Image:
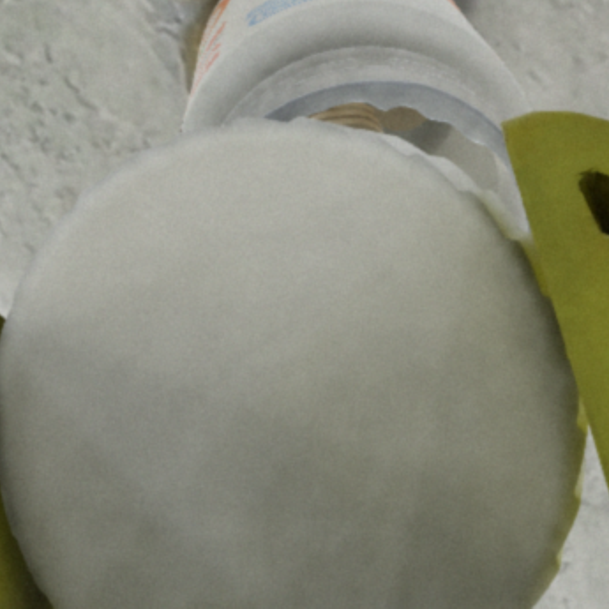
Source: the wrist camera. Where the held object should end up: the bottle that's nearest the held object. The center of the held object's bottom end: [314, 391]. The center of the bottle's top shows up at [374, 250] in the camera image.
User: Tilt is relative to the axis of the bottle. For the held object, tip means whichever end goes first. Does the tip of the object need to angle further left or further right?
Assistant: Further left

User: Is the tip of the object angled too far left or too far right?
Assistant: Too far right

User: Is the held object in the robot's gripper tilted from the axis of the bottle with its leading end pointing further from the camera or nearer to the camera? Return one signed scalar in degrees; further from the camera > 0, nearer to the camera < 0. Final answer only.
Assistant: +21

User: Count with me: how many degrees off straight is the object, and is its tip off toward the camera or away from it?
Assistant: 21 degrees, away from the camera.

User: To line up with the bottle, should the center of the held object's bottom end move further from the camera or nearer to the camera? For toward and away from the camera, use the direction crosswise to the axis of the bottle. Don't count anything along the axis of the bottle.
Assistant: further

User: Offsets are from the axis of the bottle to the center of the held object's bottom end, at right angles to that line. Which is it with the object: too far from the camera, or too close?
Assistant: Too close to the camera, 1.7 mm.
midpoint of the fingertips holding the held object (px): [246, 243]
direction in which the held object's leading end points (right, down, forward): [0.26, 0.08, 0.96]
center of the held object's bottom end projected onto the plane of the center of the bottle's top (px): [303, 245]
